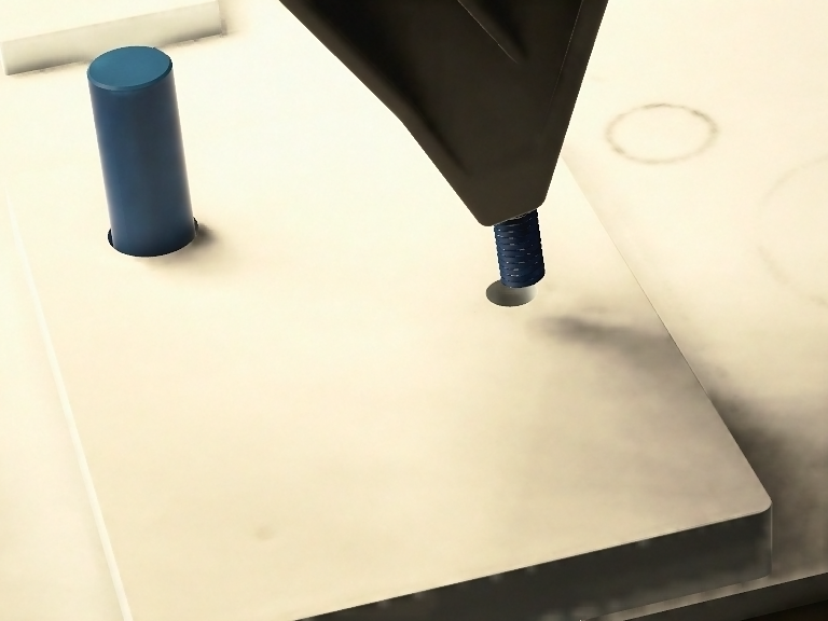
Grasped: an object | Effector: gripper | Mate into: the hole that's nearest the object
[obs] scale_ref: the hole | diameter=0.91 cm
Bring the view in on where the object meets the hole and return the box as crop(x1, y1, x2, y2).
crop(420, 180, 640, 400)
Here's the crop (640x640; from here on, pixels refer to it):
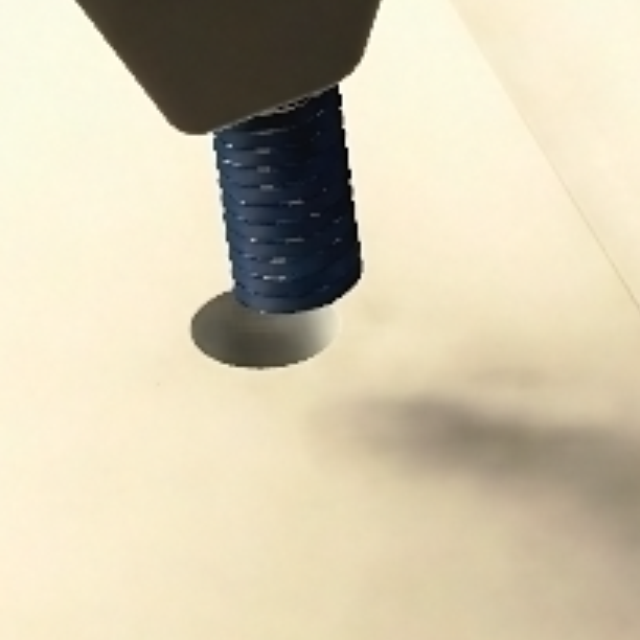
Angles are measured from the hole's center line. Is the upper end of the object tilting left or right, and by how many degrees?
Left, 3 degrees
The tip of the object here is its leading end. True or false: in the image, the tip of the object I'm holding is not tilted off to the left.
True
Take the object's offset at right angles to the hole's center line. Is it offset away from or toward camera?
Toward
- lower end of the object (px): (298, 280)
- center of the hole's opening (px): (265, 324)
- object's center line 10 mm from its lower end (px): (279, 141)
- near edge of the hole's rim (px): (267, 366)
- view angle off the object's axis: 58°
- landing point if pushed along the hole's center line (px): (305, 398)
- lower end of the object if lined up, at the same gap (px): (257, 206)
